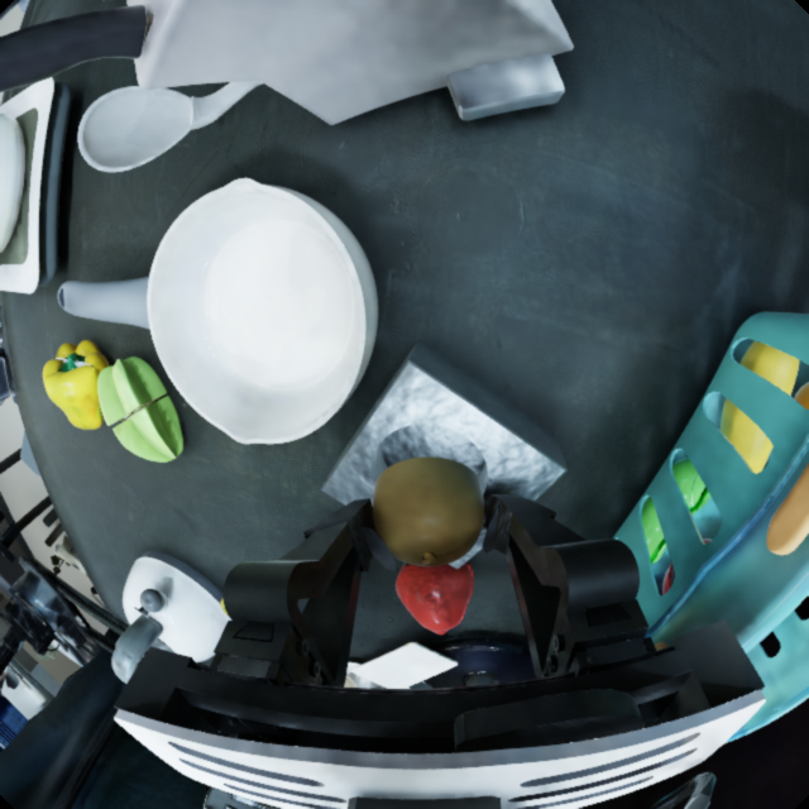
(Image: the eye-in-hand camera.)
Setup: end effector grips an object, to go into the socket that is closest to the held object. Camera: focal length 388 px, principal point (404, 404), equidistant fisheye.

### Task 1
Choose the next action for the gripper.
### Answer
Tilt the object's tail end 11° left and 15° towards the camera, pivoting on its leading end. Move the object 2.8 mm towards the camera. Then push it straight in.

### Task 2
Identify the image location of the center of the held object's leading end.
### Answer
(427, 491)

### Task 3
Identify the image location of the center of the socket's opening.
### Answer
(428, 476)

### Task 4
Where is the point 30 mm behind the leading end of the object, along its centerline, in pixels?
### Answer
(429, 552)

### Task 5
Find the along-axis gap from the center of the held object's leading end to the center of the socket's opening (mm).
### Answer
7.1 mm

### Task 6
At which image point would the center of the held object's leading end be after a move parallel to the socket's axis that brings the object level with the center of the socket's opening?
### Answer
(429, 481)
